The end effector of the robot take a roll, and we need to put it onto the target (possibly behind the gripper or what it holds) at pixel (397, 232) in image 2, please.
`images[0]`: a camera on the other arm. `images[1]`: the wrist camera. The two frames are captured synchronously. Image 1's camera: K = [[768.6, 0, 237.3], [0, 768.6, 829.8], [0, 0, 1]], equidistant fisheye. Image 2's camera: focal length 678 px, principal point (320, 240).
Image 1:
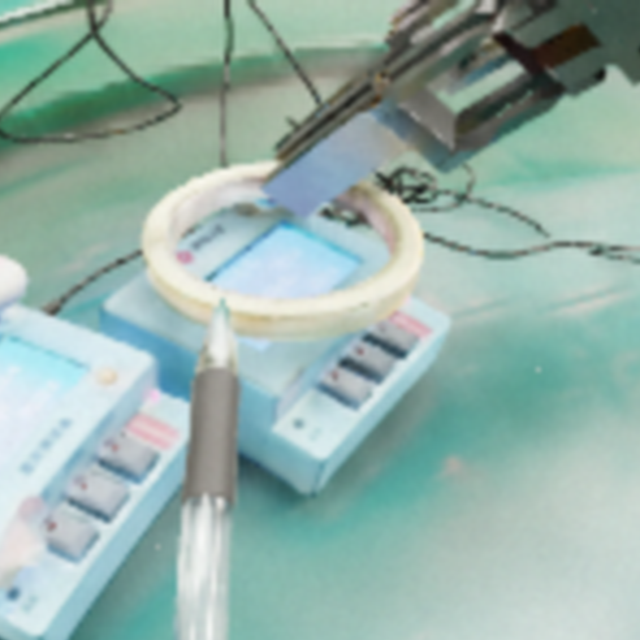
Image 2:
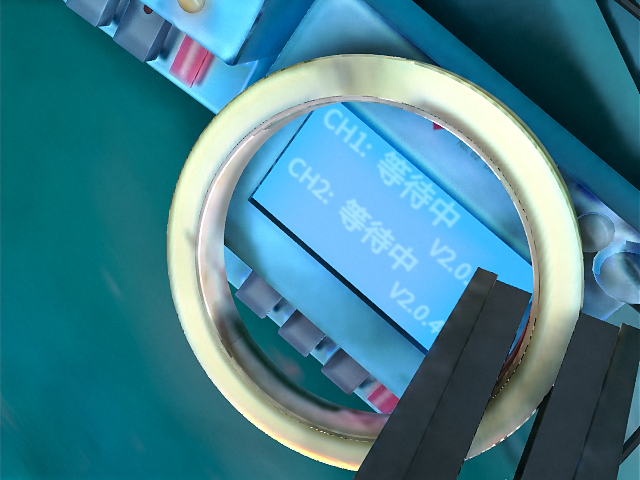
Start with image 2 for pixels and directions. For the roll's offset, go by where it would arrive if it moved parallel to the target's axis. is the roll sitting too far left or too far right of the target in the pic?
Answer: too far left

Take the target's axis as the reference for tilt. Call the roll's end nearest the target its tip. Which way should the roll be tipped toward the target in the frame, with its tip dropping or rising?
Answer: rising

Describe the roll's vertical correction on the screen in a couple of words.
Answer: Move it up
